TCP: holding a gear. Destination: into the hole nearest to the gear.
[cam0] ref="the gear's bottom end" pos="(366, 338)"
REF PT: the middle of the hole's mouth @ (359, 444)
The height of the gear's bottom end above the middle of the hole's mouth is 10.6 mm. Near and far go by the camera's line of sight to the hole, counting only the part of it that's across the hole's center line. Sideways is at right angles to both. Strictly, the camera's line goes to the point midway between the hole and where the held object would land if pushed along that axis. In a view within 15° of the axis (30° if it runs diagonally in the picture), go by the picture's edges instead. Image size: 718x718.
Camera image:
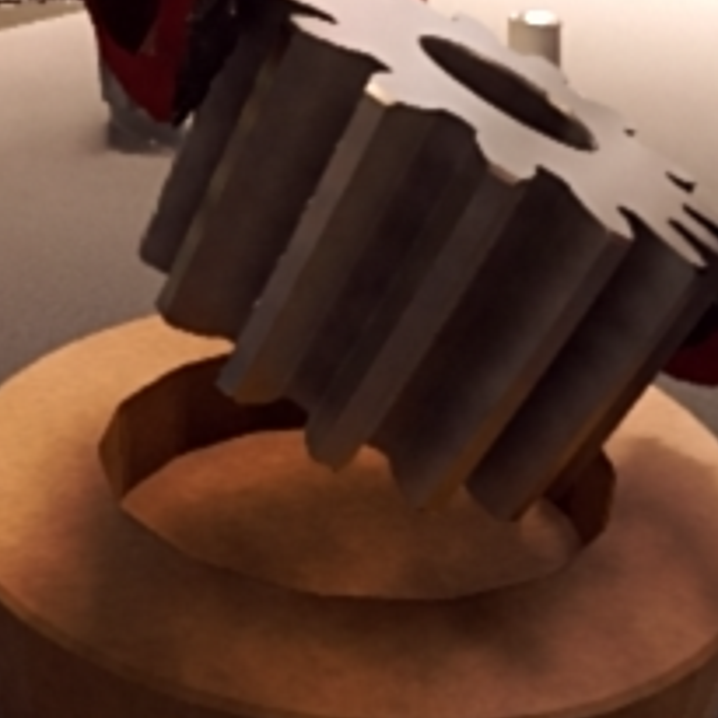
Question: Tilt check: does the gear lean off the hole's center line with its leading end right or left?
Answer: left
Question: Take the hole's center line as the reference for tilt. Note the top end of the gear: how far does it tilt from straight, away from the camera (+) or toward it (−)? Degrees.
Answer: -7°
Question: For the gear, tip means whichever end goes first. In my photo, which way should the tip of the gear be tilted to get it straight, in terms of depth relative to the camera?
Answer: Toward the camera
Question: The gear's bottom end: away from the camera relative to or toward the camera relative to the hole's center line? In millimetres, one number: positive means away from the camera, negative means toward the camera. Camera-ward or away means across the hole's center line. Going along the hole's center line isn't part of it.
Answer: -0.8
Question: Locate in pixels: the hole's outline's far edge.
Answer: (365, 342)
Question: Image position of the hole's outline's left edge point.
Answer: (104, 425)
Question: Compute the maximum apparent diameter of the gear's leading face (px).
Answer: 494 px
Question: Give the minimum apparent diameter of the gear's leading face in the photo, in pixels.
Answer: 222 px
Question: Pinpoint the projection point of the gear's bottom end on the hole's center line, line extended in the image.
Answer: (365, 335)
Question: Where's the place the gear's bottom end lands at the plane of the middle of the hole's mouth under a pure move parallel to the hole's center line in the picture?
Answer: (360, 448)
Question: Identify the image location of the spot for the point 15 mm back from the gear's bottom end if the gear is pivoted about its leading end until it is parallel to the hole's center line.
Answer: (370, 167)
